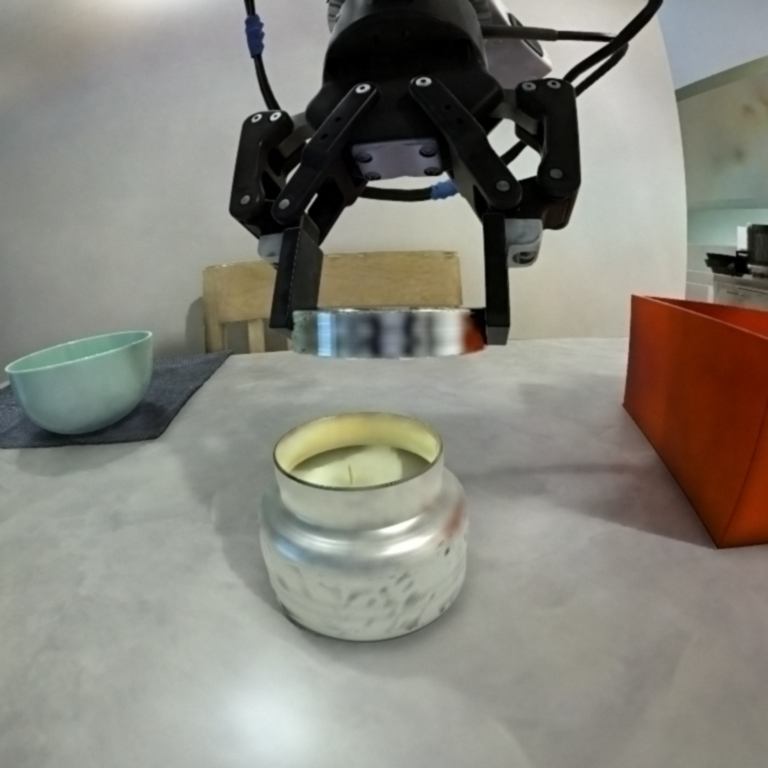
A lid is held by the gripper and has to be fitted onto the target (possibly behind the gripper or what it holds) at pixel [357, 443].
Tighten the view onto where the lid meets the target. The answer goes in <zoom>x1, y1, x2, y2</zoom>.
<zoom>120, 200, 560, 640</zoom>
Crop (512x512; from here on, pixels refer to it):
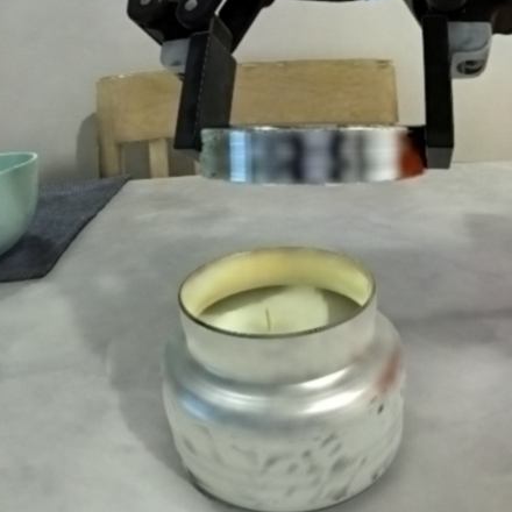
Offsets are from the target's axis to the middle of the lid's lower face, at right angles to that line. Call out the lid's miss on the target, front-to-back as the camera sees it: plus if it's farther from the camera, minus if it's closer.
+4.0 mm
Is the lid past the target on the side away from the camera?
Yes
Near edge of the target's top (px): [274, 337]
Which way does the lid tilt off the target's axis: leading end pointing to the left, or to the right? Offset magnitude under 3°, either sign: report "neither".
neither
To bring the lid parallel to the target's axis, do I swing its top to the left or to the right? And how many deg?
1° left
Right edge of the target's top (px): [376, 278]
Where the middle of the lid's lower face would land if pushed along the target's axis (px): [317, 275]
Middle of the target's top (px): [276, 283]
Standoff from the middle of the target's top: 33.0 mm
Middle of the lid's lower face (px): [313, 169]
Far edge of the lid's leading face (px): [308, 158]
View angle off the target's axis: 64°
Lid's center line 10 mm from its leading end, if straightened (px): [312, 134]
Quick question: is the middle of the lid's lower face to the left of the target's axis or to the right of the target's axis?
Right
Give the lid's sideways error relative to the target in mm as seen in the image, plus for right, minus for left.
+12.3 mm
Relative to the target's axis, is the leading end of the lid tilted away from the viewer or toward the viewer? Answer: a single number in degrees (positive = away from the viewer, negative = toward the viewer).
-5
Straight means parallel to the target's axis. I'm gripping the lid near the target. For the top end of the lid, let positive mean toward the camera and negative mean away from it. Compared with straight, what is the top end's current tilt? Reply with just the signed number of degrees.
-5
